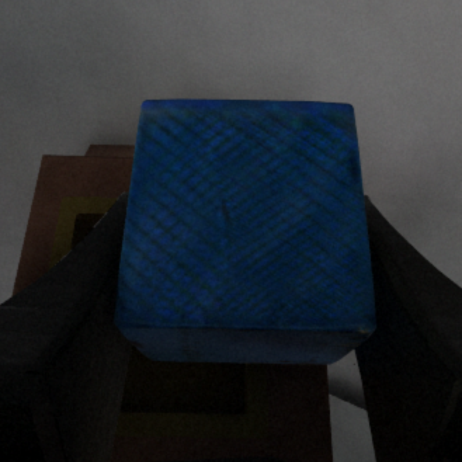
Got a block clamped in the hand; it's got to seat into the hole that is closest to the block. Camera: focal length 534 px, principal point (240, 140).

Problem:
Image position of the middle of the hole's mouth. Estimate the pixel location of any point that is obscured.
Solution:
(154, 305)

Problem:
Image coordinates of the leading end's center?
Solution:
(243, 268)

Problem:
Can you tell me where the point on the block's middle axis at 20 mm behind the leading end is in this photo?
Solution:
(243, 246)

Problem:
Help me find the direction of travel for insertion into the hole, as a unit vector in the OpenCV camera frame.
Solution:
[-0.03, 0.49, 0.87]

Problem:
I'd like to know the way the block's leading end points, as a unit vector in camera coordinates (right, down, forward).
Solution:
[-0.01, 0.49, 0.87]

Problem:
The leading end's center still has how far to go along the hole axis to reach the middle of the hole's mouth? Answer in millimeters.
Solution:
Hard to tell from nearly end-on: roughly 1 to 18 mm. A side view would help.

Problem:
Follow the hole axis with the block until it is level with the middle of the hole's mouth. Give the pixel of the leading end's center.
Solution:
(242, 271)

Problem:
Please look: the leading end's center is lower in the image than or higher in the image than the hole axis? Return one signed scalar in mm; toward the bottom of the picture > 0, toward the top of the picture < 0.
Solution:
-10

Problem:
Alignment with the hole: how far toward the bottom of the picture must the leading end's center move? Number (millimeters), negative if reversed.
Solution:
10

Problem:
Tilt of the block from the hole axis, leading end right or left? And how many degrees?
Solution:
1 degree right

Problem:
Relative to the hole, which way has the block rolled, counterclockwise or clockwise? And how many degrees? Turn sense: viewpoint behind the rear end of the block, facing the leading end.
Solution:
0 degrees

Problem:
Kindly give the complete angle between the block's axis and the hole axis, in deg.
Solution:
1
